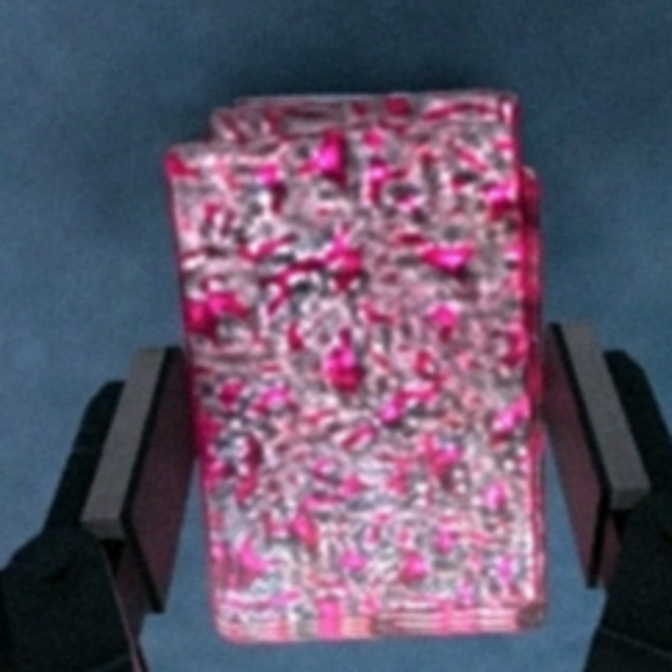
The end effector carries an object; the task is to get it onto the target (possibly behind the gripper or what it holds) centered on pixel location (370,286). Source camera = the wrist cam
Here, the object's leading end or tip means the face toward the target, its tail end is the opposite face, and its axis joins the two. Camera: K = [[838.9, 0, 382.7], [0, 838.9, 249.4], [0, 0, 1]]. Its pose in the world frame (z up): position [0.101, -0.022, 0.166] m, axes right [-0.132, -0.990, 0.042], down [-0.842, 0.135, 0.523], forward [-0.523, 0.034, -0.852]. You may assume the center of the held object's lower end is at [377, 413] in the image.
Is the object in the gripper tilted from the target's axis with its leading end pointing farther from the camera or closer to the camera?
Farther
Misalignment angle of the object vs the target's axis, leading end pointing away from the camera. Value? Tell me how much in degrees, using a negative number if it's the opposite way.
+22
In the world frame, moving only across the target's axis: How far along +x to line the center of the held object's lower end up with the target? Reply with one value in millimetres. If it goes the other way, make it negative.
-1
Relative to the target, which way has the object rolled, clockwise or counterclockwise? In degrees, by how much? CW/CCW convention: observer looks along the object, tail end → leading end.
Clockwise, 1°
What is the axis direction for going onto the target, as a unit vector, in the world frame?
[0.00, 0.00, -1.00]
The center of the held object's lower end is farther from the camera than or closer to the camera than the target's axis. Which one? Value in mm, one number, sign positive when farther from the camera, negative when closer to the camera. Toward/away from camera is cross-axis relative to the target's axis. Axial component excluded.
-1
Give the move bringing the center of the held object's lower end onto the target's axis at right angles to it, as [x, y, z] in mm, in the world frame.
[-0.9, 0.2, 0.0]
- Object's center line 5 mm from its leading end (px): [377, 423]
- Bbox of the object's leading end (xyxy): [189, 161, 546, 641]
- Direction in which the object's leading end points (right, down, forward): [0.00, -0.16, 0.99]
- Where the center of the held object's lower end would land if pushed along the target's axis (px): [370, 283]
